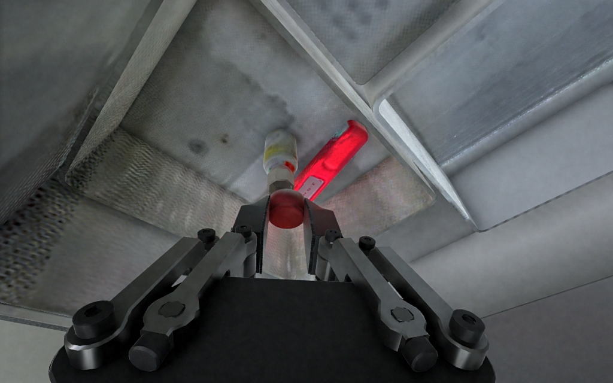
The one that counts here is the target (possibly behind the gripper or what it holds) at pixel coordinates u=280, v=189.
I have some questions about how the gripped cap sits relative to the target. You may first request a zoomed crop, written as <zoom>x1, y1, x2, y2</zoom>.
<zoom>250, 150, 350, 250</zoom>
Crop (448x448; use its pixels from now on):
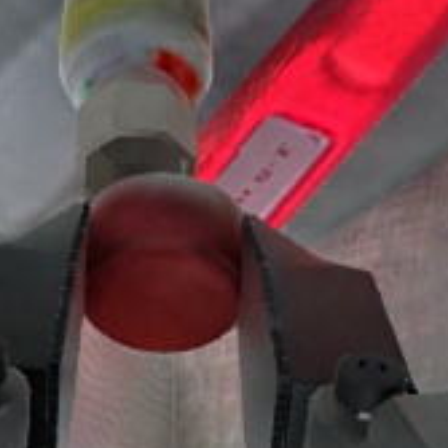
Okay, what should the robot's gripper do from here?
Tilt the gripped cap's back end 4 degrees right, pivoting on its leading end. Move the gripped cap 4 mm left and 4 mm closer to the camera. Then guide it straight on.
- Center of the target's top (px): (135, 174)
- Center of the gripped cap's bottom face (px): (166, 231)
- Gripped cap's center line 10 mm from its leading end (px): (161, 285)
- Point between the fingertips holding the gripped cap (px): (163, 225)
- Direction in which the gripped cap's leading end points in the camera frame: [0.01, -0.69, 0.73]
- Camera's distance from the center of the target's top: 16.7 cm
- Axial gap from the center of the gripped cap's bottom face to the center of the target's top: 7 mm
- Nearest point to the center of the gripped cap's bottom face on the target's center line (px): (134, 210)
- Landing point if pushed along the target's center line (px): (165, 194)
